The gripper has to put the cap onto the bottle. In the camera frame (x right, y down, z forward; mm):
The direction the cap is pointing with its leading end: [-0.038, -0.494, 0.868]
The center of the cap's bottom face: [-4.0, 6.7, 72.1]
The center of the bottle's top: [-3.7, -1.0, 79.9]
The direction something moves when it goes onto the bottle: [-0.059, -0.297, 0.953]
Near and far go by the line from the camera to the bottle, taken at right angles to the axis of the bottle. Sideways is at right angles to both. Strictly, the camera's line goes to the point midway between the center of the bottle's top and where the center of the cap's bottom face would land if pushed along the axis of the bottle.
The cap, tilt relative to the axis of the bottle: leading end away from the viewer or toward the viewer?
Toward

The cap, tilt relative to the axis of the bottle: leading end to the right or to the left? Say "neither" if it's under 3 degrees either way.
neither

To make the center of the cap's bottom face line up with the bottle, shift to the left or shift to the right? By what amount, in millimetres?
Right, 0.9 mm

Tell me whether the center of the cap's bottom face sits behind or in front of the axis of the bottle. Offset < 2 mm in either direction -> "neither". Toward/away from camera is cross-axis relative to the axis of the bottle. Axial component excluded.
Behind
